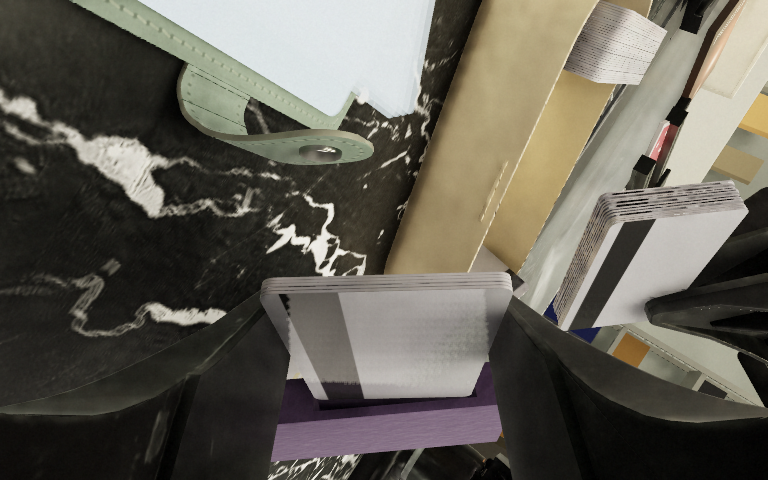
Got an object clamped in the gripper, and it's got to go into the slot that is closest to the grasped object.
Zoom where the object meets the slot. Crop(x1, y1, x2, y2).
crop(270, 120, 590, 440)
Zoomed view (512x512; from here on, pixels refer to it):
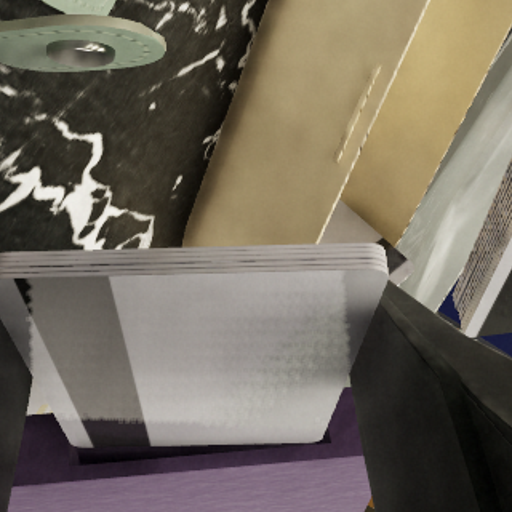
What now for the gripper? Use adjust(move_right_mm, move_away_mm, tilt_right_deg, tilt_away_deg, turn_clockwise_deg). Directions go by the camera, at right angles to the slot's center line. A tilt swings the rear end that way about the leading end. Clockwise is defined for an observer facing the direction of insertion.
adjust(0.6, 0.1, 0, 6, -4)
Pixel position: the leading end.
[196, 436]
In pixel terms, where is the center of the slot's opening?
[199, 438]
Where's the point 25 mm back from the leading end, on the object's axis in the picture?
[194, 401]
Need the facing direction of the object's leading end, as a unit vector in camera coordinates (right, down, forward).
[0.03, 0.52, 0.85]
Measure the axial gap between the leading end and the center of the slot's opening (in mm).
2
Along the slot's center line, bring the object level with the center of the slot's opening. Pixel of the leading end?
[196, 438]
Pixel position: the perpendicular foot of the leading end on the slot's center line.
[199, 435]
